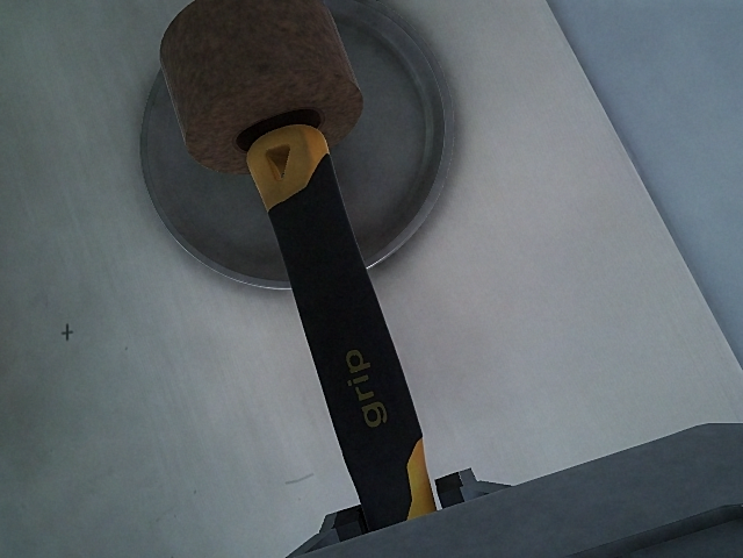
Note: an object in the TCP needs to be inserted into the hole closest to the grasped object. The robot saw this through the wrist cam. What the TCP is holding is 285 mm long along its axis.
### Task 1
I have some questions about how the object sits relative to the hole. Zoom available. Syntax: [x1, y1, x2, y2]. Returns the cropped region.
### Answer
[70, 0, 470, 400]
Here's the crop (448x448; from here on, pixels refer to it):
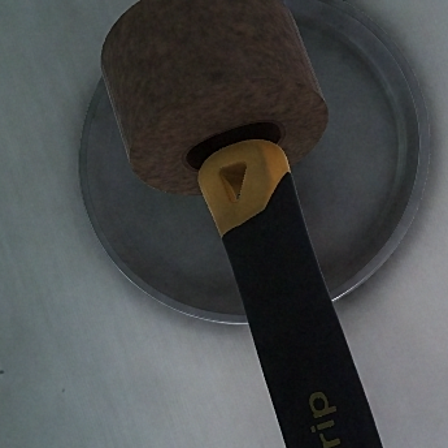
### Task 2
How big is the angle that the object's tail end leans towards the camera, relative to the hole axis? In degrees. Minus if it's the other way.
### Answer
7
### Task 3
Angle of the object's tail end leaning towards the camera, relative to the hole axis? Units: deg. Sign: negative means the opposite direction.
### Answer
7
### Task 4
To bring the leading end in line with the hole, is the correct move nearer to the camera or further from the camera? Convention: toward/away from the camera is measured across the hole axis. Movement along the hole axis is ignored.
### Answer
further
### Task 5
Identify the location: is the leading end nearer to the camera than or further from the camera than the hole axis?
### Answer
nearer
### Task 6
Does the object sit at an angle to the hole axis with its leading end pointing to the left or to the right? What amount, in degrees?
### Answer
right, 1°
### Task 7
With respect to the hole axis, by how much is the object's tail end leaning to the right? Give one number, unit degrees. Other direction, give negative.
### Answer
-1
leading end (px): x=237, y=154
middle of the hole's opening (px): x=234, y=147
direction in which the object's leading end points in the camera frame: [-0.31, -0.92, 0.25]
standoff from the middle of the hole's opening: 6 mm
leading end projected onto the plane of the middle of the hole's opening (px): x=233, y=141
